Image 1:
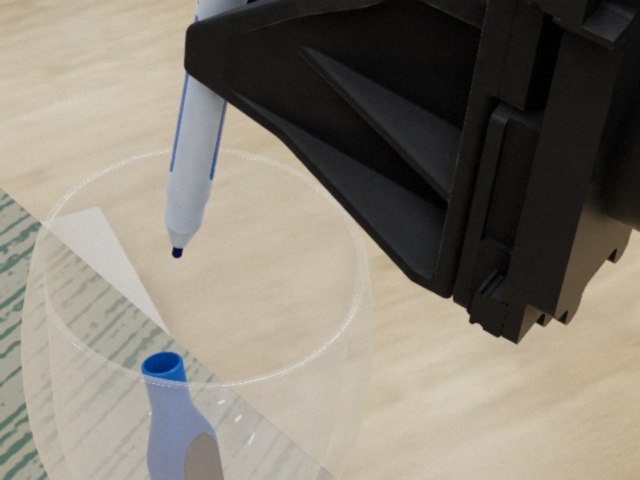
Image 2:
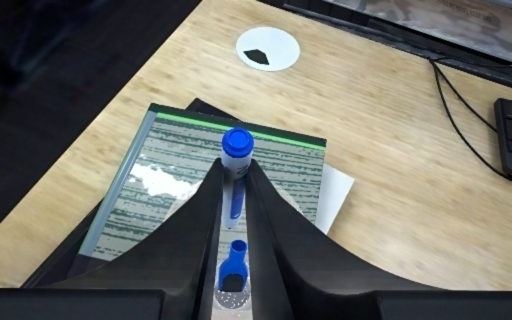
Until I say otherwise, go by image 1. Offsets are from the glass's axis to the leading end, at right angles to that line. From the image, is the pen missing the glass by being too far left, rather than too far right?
Yes
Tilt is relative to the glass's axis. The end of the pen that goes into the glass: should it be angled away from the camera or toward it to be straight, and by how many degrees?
Toward the camera, 3°
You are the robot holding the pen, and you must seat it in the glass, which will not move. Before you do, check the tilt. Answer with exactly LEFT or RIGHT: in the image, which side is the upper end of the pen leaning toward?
RIGHT
